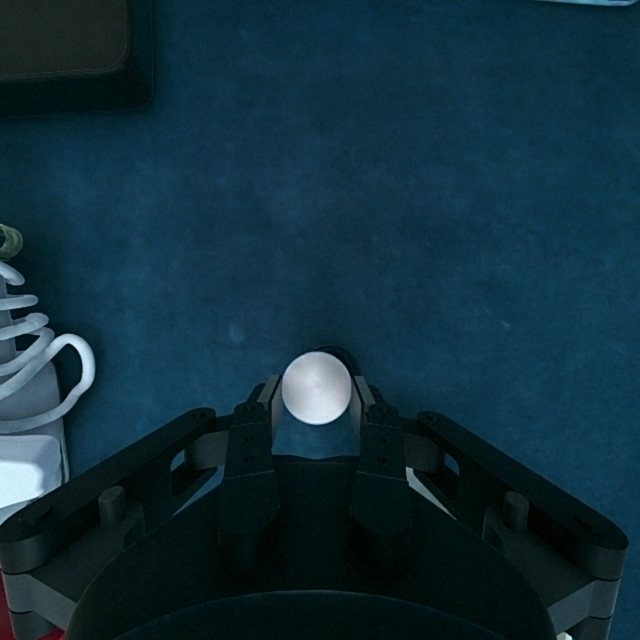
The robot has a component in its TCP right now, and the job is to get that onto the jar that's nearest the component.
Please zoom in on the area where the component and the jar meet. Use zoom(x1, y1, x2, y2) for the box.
zoom(240, 340, 370, 470)
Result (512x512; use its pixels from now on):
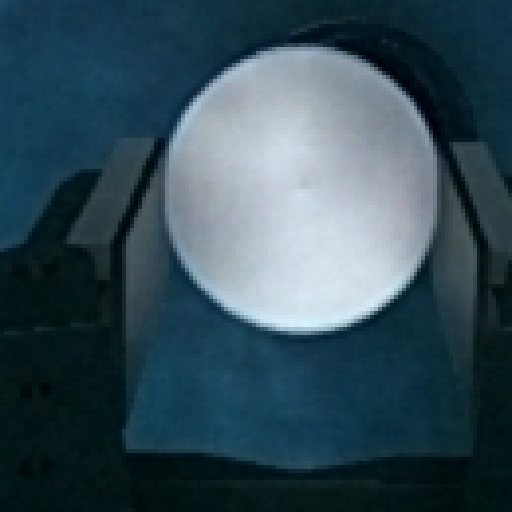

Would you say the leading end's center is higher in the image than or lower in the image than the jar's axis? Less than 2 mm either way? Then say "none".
lower

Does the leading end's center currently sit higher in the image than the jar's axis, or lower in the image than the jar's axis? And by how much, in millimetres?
3.0 mm lower

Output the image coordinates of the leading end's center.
(302, 176)

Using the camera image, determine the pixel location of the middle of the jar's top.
(356, 153)

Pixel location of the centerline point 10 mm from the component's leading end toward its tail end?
(302, 186)

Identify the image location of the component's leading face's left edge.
(172, 176)

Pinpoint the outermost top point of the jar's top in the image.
(355, 37)

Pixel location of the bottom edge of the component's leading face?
(302, 311)

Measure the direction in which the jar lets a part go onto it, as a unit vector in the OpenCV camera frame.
[0.00, 0.08, 1.00]

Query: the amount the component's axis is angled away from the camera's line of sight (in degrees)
8

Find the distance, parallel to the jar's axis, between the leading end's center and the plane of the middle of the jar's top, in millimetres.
Hard to tell from nearly end-on: roughly 0 to 8 mm. A side view would help.

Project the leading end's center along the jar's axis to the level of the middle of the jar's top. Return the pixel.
(303, 173)

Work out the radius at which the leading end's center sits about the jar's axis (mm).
8.9
